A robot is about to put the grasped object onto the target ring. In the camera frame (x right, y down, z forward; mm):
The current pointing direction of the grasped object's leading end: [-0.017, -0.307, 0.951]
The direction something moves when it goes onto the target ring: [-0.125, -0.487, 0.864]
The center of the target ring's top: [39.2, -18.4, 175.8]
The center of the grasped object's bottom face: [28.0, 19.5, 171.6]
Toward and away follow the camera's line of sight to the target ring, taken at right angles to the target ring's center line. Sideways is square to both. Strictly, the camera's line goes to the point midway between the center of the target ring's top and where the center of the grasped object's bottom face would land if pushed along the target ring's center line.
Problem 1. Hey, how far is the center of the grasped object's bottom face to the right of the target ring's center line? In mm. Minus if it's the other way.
-28
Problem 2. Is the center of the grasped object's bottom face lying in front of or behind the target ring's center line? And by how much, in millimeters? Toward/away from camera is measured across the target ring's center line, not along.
behind, 19 mm
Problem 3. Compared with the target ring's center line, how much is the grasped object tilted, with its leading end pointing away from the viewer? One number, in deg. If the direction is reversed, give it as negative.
13
